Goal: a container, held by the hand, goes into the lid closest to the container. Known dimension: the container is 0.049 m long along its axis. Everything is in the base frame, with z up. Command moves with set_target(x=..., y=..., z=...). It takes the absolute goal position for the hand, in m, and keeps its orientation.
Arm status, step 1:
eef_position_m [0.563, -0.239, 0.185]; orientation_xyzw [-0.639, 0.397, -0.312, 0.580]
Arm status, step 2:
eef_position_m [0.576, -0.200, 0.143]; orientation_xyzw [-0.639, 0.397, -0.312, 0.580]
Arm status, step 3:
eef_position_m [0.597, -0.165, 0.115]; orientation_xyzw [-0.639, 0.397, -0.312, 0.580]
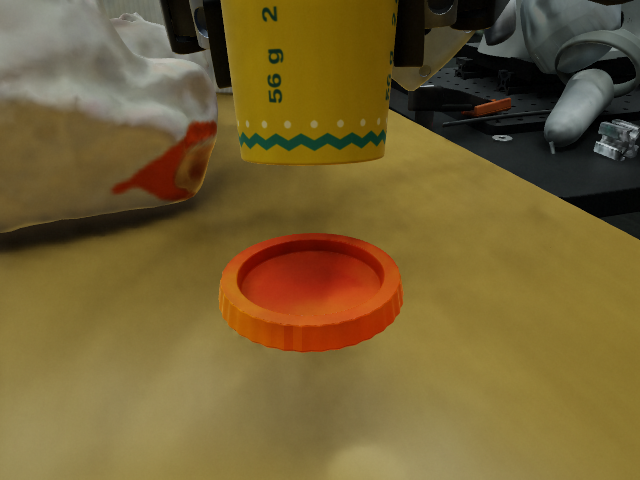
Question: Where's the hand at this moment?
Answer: [0.597, -0.165, 0.115]
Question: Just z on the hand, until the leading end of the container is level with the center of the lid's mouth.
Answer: set_target(x=0.597, y=-0.165, z=0.083)
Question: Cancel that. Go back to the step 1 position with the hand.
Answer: set_target(x=0.563, y=-0.239, z=0.185)
